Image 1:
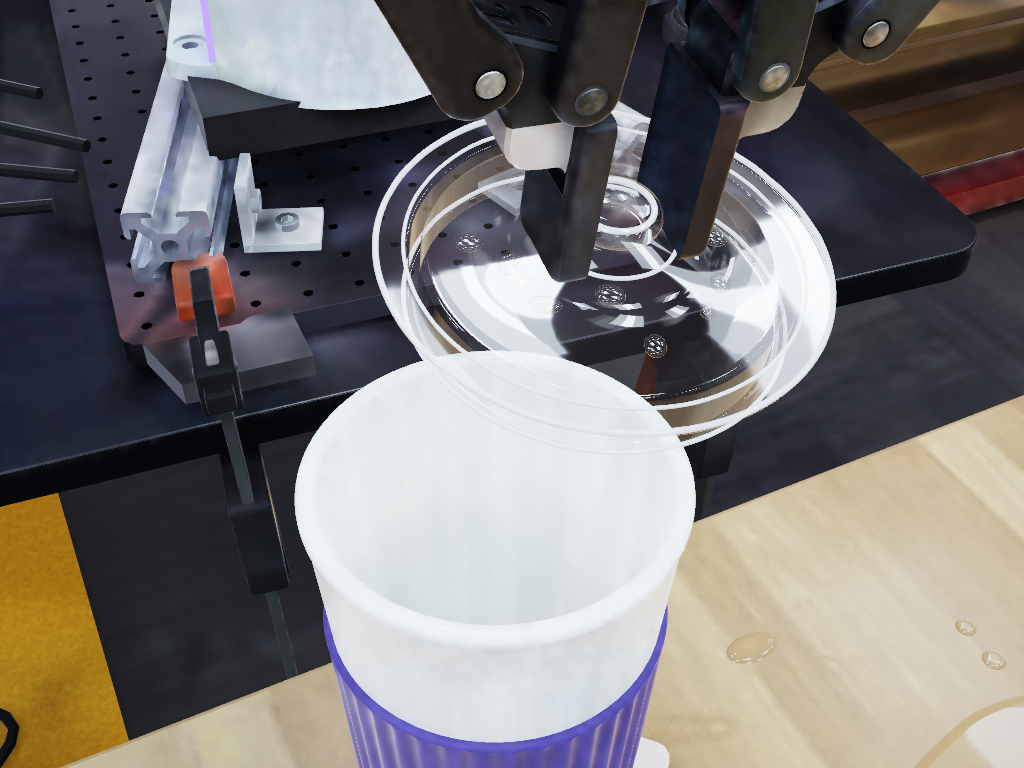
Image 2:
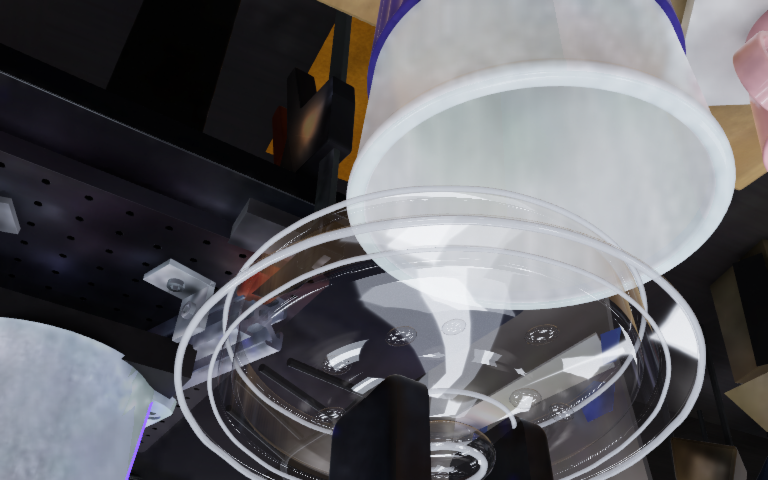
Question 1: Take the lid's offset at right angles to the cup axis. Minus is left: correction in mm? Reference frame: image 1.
-20.4 mm
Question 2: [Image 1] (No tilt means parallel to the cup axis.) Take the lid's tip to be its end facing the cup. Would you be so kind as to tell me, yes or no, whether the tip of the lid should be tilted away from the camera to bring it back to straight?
No
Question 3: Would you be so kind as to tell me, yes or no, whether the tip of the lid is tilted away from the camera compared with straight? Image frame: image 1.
Yes
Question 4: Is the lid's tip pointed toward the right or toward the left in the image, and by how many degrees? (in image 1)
Toward the left, 6°
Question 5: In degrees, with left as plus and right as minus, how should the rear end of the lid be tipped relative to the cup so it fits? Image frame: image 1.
+6°
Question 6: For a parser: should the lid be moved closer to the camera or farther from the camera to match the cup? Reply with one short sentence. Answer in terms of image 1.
It should be moved closer to the camera.
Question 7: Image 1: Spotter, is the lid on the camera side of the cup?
No
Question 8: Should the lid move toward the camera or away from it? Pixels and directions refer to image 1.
toward
